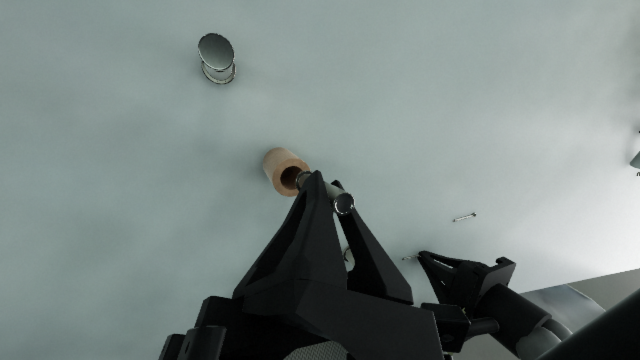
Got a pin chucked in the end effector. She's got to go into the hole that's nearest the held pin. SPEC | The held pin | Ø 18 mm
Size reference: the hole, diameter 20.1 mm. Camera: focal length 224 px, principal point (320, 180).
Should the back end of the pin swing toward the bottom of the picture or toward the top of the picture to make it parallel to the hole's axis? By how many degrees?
down, 7°
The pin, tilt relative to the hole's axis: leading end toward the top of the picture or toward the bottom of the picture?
down
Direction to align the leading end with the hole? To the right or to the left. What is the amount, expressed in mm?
left, 6.8 mm
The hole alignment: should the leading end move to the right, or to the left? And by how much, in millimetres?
left, 6.8 mm
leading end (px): (305, 181)
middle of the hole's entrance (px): (292, 178)
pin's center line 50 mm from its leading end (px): (333, 198)
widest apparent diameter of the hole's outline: 25 px
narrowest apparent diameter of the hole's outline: 23 px
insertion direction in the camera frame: [-0.37, -0.30, 0.88]
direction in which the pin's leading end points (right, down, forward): [-0.38, -0.18, 0.91]
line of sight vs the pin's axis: 22°
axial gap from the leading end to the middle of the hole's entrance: 12.8 mm
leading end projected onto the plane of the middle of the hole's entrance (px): (300, 176)
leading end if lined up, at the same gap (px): (297, 183)
